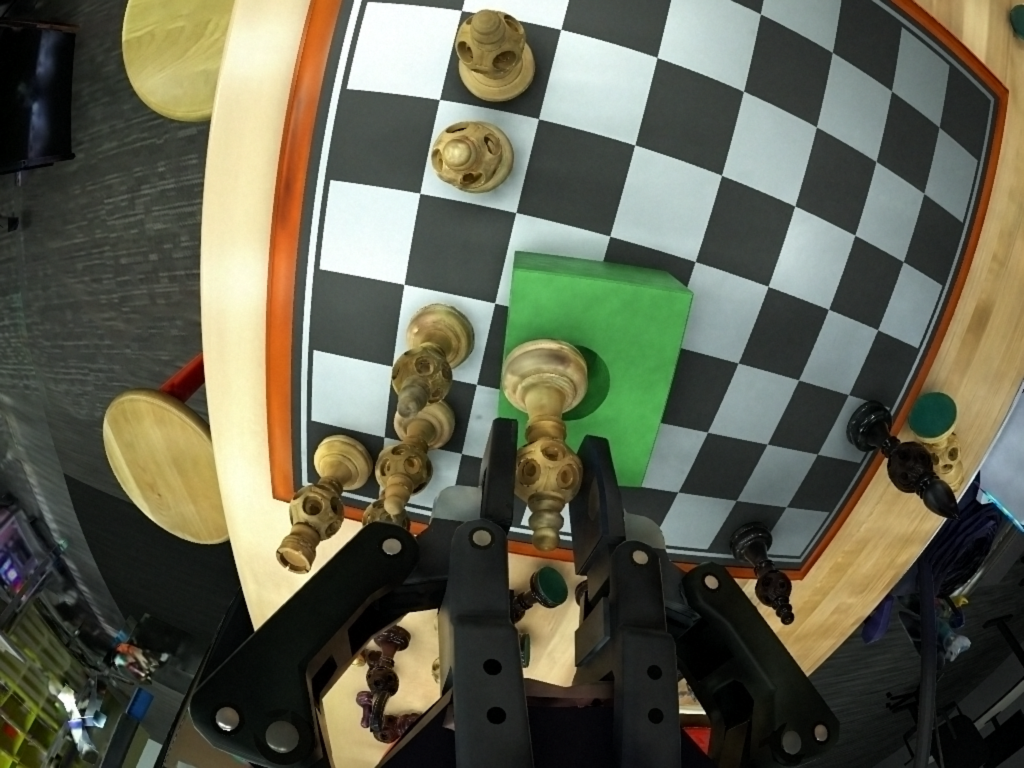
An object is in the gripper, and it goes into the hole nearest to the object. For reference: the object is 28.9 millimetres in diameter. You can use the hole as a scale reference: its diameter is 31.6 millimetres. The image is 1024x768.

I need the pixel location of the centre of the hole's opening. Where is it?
(568,384)
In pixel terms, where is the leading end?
(545,368)
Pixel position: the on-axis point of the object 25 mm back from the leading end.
(546,424)
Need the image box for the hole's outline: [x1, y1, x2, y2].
[525, 344, 609, 420]
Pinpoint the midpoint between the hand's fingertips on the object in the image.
(543,451)
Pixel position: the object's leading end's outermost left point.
(503,372)
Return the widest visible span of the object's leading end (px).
82 px
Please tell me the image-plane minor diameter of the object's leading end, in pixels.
59 px
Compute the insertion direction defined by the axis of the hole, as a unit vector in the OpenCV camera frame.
[0.02, -0.44, 0.90]
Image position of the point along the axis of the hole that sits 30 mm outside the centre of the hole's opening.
(576,425)
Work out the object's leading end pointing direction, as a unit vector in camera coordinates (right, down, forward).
[0.03, -0.71, 0.70]
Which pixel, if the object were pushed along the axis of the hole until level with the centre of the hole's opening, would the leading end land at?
(544,358)
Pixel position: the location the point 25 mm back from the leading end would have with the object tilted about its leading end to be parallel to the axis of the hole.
(548,402)
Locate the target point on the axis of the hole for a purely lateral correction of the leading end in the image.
(570,395)
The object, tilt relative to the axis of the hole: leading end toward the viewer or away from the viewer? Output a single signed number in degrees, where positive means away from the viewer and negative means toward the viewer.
-19
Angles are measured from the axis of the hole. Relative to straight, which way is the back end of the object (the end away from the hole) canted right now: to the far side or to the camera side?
Far side
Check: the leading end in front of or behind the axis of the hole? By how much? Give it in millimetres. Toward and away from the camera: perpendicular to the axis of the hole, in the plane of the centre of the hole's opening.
in front, 12 mm
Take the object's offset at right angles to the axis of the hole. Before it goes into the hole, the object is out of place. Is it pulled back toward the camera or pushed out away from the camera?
Pulled back
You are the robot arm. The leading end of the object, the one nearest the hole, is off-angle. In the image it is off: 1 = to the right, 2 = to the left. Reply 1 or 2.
1
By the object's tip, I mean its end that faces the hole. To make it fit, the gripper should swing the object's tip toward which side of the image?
Left
